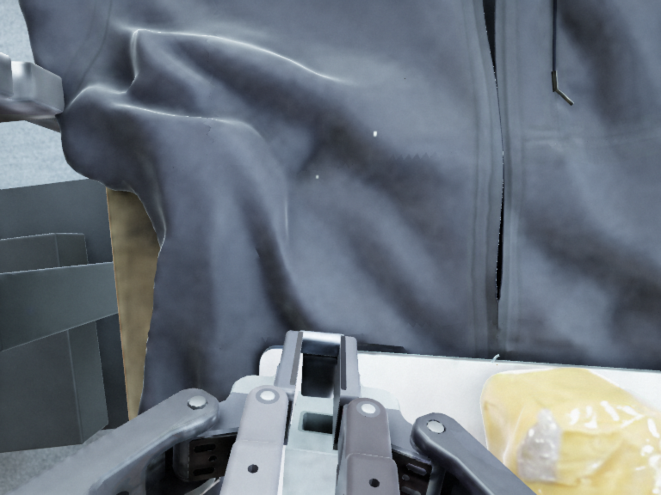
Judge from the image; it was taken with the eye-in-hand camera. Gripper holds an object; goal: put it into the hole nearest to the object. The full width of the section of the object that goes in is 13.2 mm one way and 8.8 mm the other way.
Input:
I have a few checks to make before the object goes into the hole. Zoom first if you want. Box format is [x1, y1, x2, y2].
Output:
[210, 300, 390, 480]
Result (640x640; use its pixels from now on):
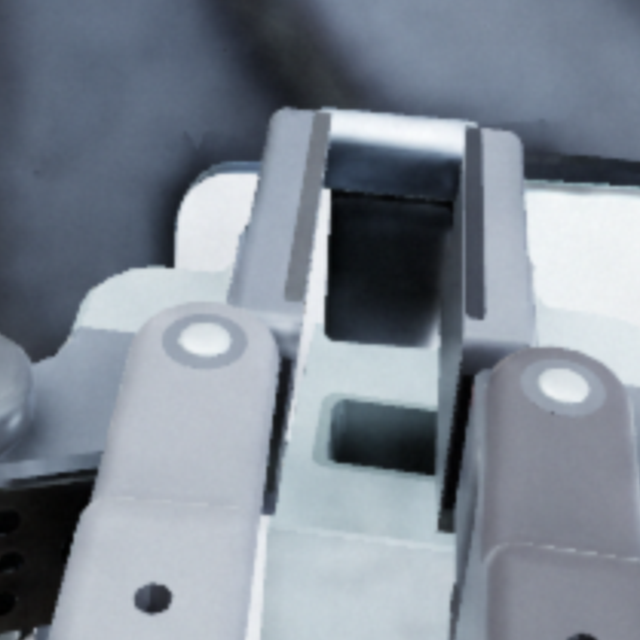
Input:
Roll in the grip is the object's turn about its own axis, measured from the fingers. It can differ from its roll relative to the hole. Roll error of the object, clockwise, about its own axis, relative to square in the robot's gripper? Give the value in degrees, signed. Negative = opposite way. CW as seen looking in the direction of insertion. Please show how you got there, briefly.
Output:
Across its leading end, its midline runs from (323, 322) to (442, 332)
Square in the fingers, that would run from (323, 322) to (442, 331)
So it's rolled about 1° clockwise
Answer: 1
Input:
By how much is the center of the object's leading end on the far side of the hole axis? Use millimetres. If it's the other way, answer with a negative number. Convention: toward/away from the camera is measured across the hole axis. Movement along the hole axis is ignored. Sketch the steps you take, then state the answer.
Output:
Leading end at (382, 327), hole at (391, 436)
Gap along the axis ≈ 15.4 mm
Pushed straight in, it lands at (372, 435)
Its miss has a component of 0.9 px toward the camera
Scale that way ≈ 6.4 px/mm
Offset = 0.9 / 6.4 = 0.1 mm
Answer: -0.1
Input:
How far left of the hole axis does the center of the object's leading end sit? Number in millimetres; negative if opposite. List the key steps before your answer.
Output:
Leading end at (382, 327), hole at (391, 436)
Gap along the axis ≈ 15.4 mm
Pushed straight in, it lands at (372, 435)
Its miss has a component of 18.8 px left
Scale that way ≈ 8.8 px/mm
Offset = 18.8 / 8.8 = 2.1 mm
Answer: 2.1
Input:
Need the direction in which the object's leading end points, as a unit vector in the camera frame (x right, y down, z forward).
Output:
[-0.08, 0.94, 0.34]
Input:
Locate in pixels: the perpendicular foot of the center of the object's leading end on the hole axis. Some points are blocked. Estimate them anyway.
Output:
(402, 328)
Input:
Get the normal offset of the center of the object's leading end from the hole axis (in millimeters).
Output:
2.1 mm
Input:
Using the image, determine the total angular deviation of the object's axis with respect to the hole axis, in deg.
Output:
2 degrees
